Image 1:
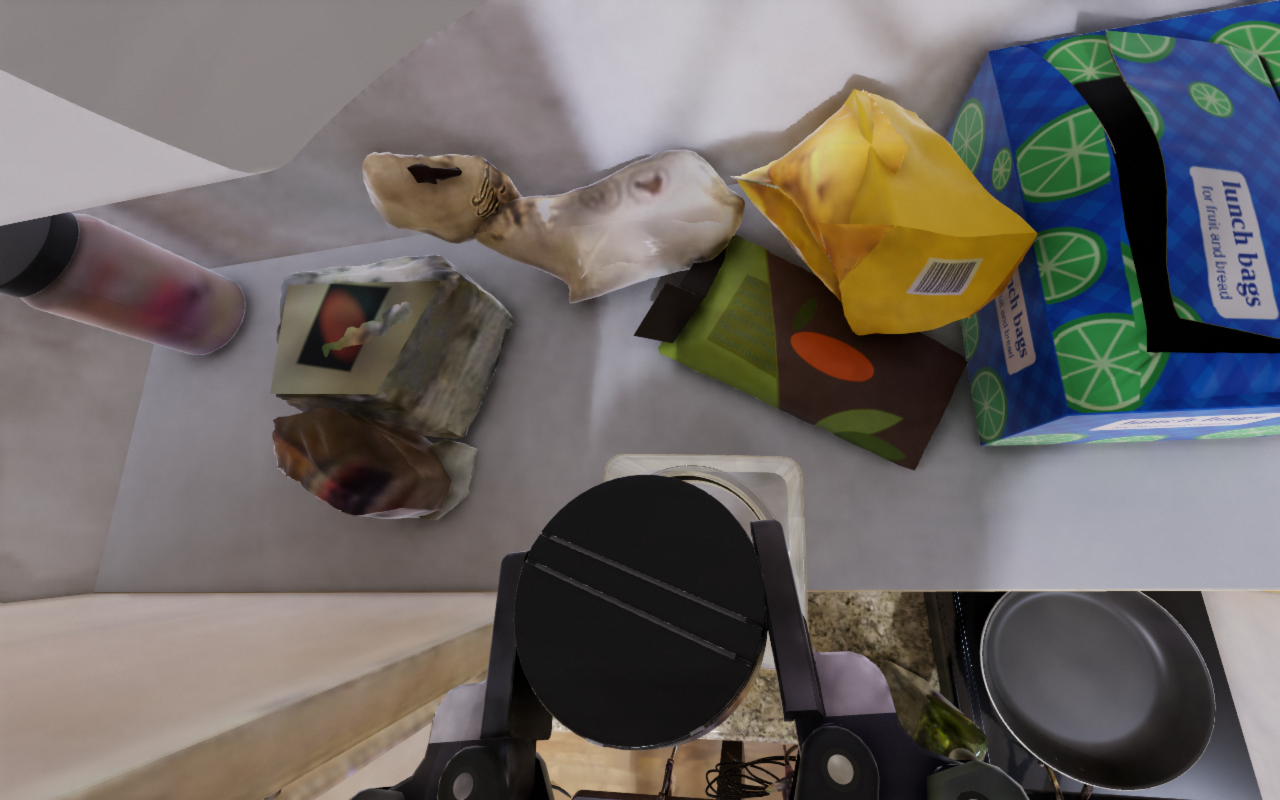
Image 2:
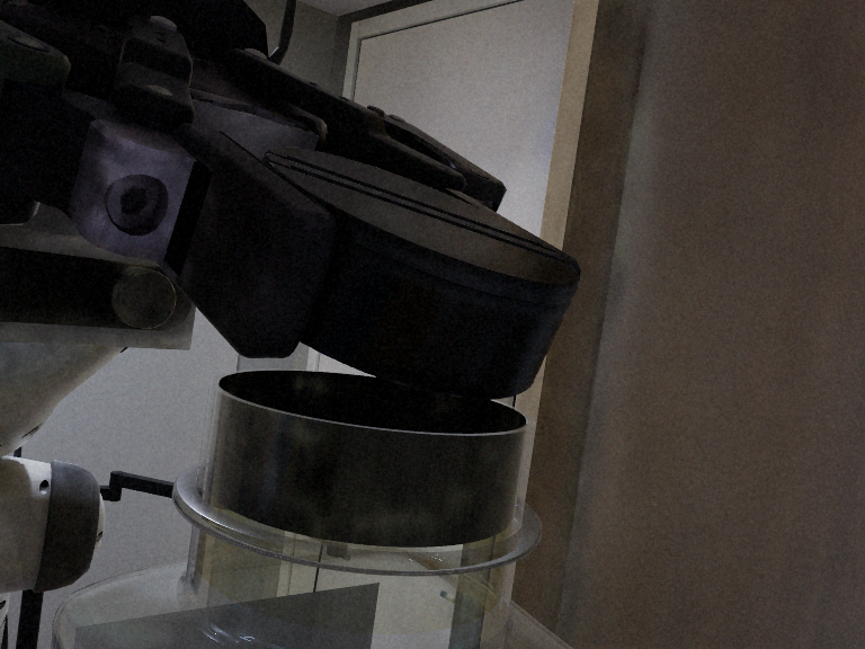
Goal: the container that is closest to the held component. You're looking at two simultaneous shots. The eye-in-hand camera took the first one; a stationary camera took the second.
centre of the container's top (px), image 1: (684, 563)
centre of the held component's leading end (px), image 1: (651, 609)
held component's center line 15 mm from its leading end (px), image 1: (638, 595)
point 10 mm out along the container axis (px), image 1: (680, 566)
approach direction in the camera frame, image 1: [0.20, 0.24, 0.95]
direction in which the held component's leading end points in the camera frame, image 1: [0.22, 0.56, 0.80]
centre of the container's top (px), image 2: (375, 396)
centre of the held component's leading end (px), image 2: (385, 315)
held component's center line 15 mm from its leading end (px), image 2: (416, 236)
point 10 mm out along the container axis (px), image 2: (383, 334)
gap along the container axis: 12.4 mm
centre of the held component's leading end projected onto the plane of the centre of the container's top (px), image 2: (375, 385)
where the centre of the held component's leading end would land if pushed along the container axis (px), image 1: (659, 601)

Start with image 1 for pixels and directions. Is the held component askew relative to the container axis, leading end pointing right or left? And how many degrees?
2° right

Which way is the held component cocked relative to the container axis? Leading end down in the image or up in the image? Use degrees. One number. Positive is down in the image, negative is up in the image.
20

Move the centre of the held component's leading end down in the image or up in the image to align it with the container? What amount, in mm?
10.0 mm up

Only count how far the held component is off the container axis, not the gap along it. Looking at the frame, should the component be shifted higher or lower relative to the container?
Higher

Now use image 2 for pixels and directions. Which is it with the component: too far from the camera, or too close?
Too far from the camera, 12.2 mm.

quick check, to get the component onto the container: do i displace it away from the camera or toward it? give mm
toward the camera, 12.2 mm
